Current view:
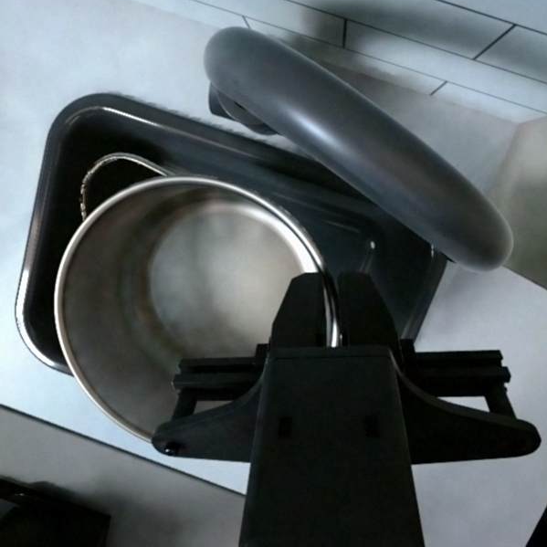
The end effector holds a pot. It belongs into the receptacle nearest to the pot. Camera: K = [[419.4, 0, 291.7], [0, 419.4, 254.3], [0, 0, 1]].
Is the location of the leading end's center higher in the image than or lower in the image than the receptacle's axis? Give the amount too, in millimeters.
Higher, 8.3 mm
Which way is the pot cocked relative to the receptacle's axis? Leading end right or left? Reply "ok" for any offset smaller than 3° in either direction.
ok
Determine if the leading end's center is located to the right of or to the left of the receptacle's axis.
Right
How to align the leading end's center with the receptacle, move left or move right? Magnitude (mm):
Left, 13.7 mm
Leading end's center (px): (226, 289)
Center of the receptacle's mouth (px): (215, 290)
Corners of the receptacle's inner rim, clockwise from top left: (67, 95), (450, 224), (350, 468), (17, 346)
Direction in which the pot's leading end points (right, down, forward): [0.11, -0.19, 0.97]
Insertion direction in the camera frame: [0.10, -0.18, 0.98]
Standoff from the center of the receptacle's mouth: 26.5 mm
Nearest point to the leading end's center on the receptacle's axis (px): (201, 303)
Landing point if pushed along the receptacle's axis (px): (237, 277)
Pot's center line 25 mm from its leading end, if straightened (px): (212, 303)
